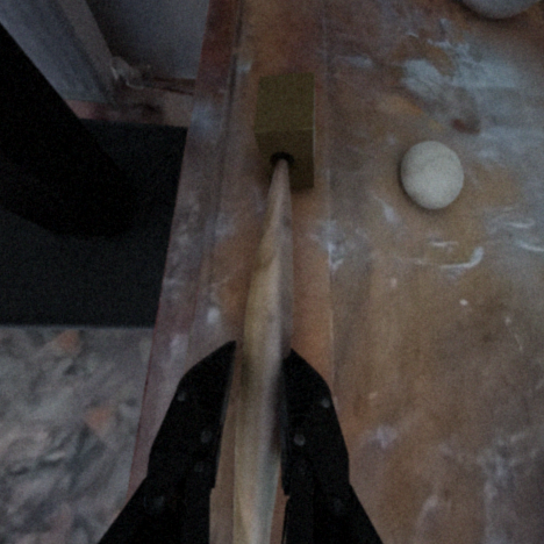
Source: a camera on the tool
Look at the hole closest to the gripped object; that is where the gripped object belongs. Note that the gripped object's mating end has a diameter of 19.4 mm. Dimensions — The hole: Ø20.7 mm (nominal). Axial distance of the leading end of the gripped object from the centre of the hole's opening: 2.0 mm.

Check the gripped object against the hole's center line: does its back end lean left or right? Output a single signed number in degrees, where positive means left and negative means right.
+0.5

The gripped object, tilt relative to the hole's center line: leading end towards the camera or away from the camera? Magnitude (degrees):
towards, 3.9°

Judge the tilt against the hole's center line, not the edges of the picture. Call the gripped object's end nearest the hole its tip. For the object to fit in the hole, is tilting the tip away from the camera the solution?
Yes

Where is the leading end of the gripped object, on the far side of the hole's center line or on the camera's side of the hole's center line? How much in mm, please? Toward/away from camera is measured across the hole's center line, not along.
camera's side, 2.6 mm

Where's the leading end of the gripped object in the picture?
(282, 160)

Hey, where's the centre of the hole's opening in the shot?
(282, 160)

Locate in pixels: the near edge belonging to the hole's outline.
(282, 151)

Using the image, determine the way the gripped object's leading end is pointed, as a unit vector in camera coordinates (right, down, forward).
[0.07, -0.97, 0.23]

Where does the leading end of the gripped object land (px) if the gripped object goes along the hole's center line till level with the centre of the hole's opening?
(282, 158)

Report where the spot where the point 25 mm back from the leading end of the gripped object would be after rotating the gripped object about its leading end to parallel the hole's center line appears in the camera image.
(280, 187)
